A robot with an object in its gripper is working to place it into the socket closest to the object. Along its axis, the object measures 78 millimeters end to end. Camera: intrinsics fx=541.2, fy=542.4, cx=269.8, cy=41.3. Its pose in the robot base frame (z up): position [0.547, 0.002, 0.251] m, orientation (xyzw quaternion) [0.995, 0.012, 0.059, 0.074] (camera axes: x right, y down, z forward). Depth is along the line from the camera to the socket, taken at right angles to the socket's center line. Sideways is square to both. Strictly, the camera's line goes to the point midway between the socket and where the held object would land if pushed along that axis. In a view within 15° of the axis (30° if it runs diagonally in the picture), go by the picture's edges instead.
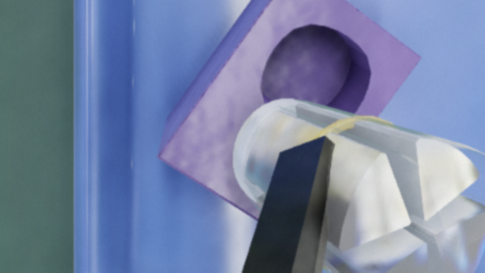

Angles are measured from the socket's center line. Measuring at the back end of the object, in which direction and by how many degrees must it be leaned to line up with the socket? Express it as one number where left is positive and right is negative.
+19°
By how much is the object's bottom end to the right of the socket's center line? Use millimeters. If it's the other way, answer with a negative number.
-23.9
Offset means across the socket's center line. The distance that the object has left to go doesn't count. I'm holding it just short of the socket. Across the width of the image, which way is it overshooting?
To the left.
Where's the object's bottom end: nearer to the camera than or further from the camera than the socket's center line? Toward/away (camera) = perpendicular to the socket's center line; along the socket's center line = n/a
Further
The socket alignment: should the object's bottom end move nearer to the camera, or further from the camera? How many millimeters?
Nearer, 8.2 mm
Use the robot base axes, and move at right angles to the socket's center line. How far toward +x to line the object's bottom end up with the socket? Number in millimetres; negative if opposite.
+15.7
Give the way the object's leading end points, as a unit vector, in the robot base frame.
[-0.34, -0.06, -0.94]
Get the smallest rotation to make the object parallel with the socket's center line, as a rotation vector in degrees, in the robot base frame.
[4, -20, 0]
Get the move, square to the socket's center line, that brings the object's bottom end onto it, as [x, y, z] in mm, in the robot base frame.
[15.7, 19.8, 0.0]
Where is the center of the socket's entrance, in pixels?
(316, 80)
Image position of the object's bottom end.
(280, 151)
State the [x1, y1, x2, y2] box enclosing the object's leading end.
[231, 98, 326, 203]
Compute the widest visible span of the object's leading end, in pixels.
109 px
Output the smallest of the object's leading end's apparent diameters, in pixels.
91 px
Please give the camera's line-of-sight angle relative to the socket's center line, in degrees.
17°
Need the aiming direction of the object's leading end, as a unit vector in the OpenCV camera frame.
[-0.45, -0.08, 0.89]
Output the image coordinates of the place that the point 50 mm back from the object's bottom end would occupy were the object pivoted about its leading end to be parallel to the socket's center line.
(308, 221)
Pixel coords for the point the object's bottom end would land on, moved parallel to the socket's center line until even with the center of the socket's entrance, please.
(273, 131)
